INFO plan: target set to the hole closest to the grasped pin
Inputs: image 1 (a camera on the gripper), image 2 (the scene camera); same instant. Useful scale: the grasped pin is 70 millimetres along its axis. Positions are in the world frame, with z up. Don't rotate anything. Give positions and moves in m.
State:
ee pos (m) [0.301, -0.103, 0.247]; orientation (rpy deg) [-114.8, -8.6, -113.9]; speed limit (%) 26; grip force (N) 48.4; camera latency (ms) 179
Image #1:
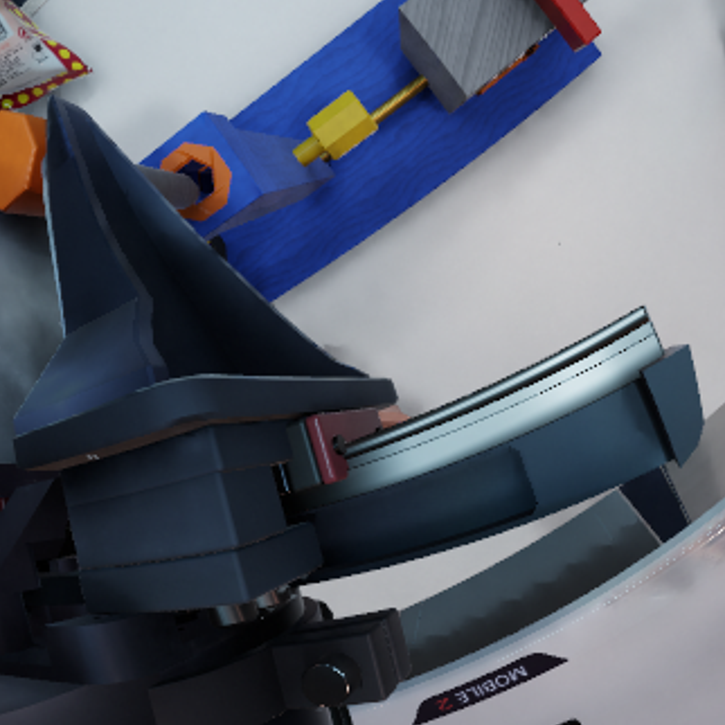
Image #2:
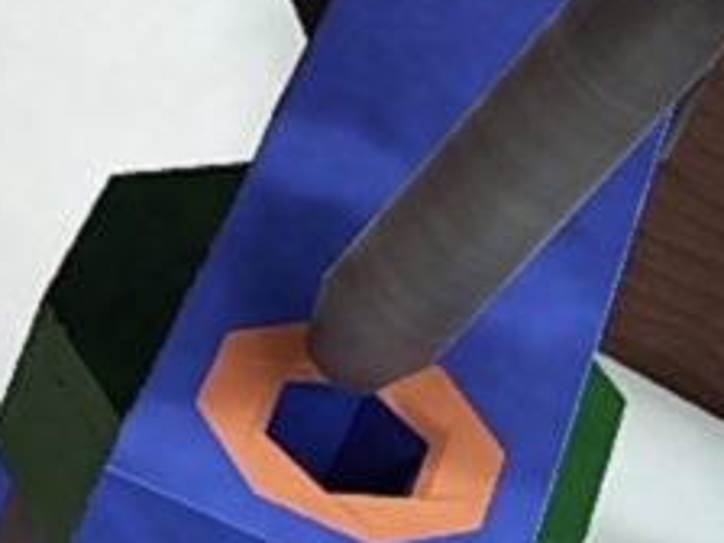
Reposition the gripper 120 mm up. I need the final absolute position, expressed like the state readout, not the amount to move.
[0.301, -0.103, 0.367]
